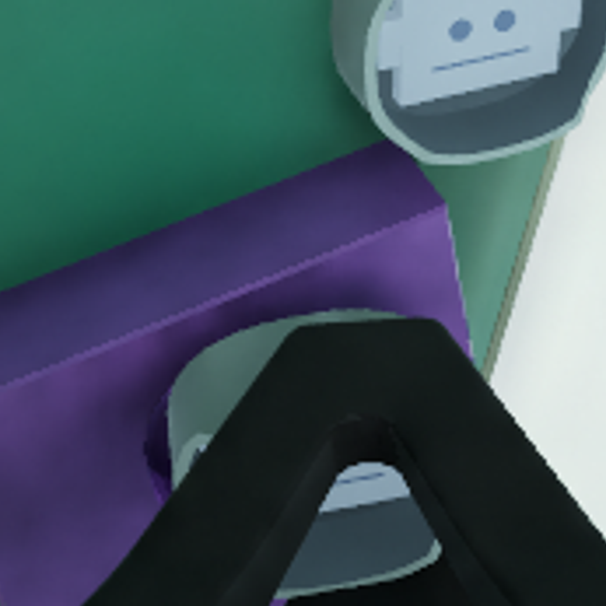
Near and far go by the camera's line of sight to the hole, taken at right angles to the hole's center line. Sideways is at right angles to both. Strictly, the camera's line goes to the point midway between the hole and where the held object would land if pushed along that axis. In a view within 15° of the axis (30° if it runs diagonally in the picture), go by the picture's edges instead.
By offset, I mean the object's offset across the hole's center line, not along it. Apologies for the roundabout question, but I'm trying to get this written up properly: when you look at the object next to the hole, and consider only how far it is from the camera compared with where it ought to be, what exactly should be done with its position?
Move it farther from the camera
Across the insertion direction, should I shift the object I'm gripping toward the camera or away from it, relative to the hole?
I should shift it away from the camera.
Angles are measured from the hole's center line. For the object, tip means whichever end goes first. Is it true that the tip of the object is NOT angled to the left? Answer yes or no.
yes
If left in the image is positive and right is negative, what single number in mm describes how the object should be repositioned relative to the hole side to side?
+3.4 mm
